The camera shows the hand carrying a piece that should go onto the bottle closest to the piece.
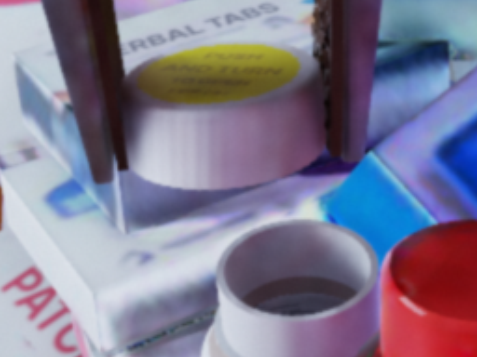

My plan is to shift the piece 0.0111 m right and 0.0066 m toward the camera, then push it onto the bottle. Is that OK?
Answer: Not yet. Tilt the piece's top 11° toward the camera, pivoting on its bottom. Then make that move, and guide it straight on.
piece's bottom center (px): (225, 146)
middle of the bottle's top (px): (296, 268)
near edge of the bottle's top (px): (302, 321)
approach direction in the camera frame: [0.17, 0.80, 0.58]
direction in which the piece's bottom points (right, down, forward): [0.14, 0.90, 0.42]
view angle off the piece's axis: 66°
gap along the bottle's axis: 0.0254 m
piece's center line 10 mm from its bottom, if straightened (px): (220, 102)
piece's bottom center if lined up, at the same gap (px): (287, 161)
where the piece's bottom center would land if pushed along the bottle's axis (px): (236, 251)
